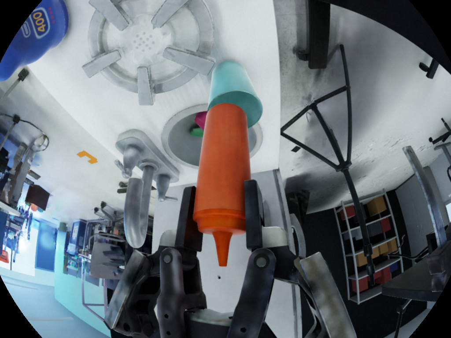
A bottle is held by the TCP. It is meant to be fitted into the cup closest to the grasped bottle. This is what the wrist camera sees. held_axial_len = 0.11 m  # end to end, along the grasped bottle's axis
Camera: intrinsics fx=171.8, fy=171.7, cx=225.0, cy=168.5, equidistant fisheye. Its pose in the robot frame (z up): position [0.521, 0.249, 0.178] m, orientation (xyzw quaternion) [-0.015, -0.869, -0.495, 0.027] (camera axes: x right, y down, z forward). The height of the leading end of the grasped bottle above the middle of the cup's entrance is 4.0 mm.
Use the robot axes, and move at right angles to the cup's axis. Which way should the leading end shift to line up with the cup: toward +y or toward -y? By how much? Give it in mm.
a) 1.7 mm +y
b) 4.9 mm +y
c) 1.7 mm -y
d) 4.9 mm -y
c

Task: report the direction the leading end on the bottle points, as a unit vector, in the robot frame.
[-0.09, 0.00, -1.00]

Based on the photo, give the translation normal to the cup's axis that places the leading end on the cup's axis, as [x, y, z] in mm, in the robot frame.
[-7.8, -1.7, 0.0]

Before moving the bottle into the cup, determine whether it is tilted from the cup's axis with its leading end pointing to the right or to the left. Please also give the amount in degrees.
right, 5°

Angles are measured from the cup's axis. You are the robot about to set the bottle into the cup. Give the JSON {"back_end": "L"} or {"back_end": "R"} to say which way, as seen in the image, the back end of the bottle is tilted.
{"back_end": "L"}

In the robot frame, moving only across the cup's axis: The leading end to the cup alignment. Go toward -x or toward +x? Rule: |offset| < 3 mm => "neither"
-x

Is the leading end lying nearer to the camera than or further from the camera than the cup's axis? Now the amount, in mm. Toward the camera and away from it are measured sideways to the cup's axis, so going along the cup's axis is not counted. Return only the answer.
further, 0.8 mm

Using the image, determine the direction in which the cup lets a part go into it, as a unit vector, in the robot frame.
[0.00, 0.00, -1.00]

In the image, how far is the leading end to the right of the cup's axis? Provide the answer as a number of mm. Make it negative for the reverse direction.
-7.9

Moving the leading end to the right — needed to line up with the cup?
yes
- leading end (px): (226, 118)
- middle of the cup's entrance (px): (235, 113)
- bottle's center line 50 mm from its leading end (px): (224, 169)
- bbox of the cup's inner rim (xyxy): [208, 91, 261, 131]
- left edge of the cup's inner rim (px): (209, 116)
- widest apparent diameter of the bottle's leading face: 40 px
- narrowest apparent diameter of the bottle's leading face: 29 px
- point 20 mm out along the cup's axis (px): (238, 129)
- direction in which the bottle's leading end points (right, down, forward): [0.03, -0.86, 0.51]
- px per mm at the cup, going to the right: 1.2
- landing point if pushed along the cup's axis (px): (226, 114)
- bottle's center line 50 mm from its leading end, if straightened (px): (231, 169)
